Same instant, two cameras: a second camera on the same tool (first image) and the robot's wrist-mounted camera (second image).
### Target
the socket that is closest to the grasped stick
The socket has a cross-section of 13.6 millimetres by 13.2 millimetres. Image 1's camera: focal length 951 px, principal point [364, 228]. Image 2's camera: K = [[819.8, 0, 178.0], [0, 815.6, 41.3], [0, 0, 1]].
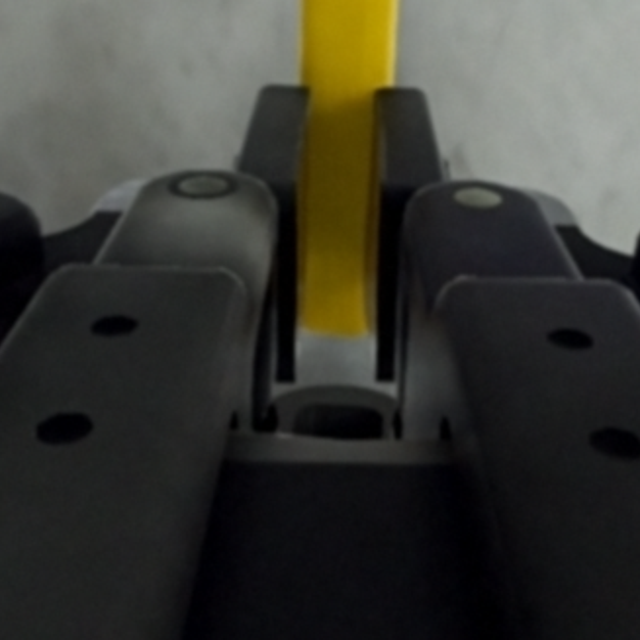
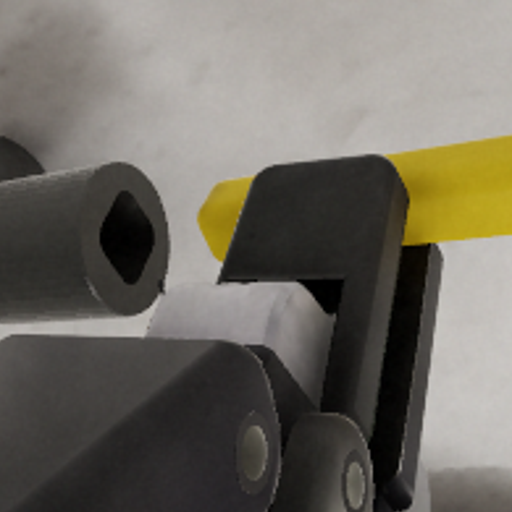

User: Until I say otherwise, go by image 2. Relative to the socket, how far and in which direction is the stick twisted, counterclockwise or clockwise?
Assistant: It's twisted 8° clockwise.
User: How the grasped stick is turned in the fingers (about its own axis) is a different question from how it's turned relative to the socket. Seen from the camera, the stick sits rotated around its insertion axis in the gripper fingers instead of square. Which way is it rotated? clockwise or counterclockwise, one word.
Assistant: clockwise
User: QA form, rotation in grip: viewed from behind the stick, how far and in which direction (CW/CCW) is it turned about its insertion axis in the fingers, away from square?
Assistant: 13° CW
